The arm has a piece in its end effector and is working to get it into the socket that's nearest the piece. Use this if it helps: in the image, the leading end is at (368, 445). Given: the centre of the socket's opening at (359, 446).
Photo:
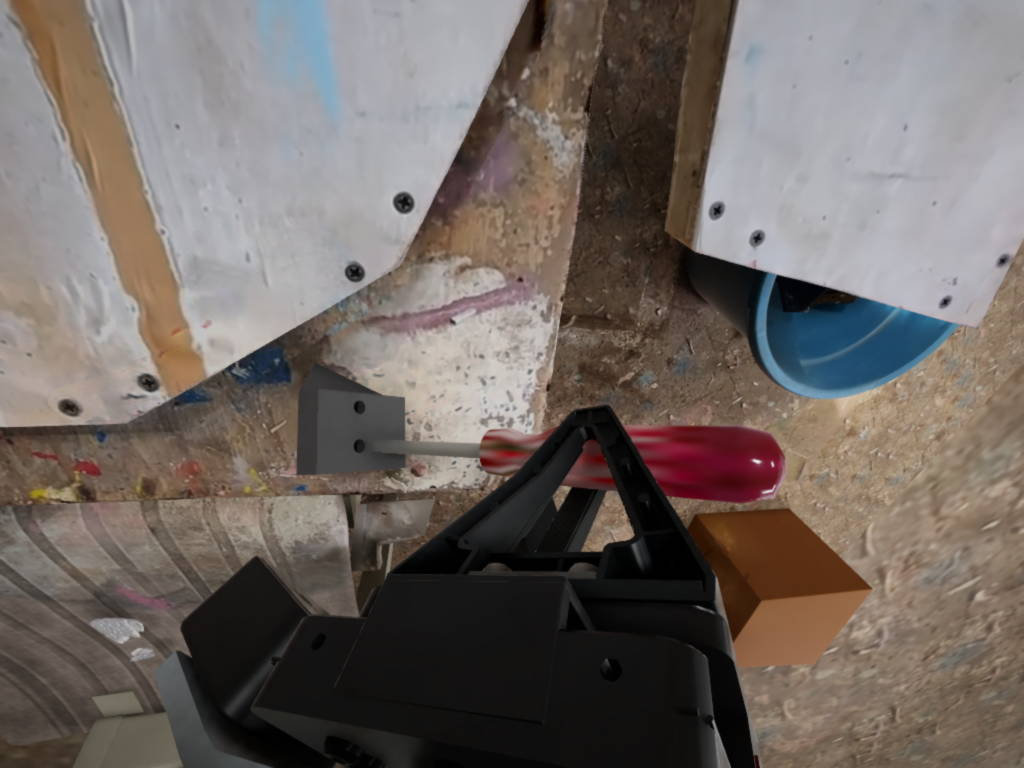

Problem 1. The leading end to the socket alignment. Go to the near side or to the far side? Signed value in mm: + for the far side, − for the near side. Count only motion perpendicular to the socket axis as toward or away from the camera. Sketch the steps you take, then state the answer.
Leading end at (368, 445), socket at (359, 446)
Gap along the axis ≈ 1.5 mm
Pushed straight in, it lands at (366, 445)
Its miss has a component of 6.7 px to the far side
Scale that way ≈ 1.74 px/mm
Offset = 6.7 / 1.74 = 3.9 mm
Answer: -3.9
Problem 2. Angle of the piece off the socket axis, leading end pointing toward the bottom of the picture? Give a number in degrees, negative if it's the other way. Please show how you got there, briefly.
Leading end at (368, 445)
50 mm back along its center line: (446, 449)
If it were straight, that would be at (446, 439)
The difference has a component of 9.4 px toward the bottom of the picture
At about 2.4 px/mm, that's 9.4 / 2.4 = 3.9 mm
Its back end leans asin(3.9 / 50) = 4° that way, so its leading end points toward the top of the picture
Answer: -4
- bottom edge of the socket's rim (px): (359, 453)
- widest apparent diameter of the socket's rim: 14 px
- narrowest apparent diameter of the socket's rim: 11 px
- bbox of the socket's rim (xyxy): [353, 439, 365, 453]
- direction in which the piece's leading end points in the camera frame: [-0.84, 0.04, 0.55]
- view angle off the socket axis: 38°
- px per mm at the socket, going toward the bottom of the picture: 2.1
